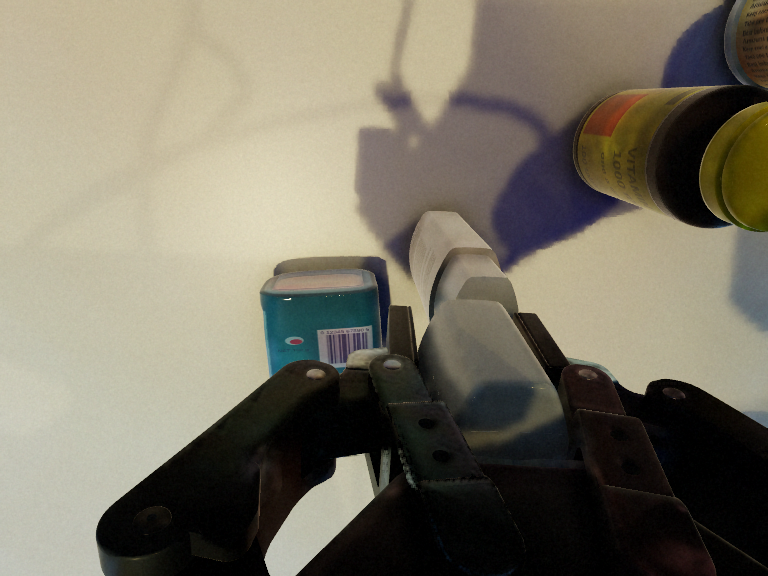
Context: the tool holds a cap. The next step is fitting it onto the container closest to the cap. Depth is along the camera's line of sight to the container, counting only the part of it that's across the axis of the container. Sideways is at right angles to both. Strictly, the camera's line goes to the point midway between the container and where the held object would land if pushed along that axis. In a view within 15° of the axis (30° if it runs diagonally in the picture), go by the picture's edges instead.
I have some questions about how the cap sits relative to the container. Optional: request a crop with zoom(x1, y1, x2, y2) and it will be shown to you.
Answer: zoom(260, 220, 580, 540)
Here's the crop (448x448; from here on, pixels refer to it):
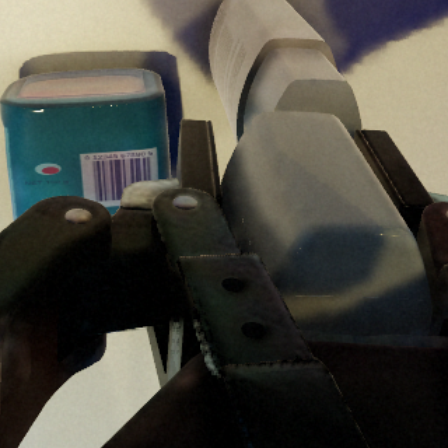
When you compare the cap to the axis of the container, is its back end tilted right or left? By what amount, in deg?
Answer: 1° left
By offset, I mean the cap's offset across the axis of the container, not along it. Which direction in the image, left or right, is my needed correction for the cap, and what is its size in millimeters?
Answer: Right, 11 mm
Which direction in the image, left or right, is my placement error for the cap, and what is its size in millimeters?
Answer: Left, 11 mm
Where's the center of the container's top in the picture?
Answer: (311, 156)
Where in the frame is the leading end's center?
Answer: (284, 211)
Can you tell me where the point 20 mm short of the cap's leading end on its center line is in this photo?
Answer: (305, 267)
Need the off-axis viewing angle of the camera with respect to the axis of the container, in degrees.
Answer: 28
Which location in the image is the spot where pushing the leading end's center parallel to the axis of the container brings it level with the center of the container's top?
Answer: (263, 158)
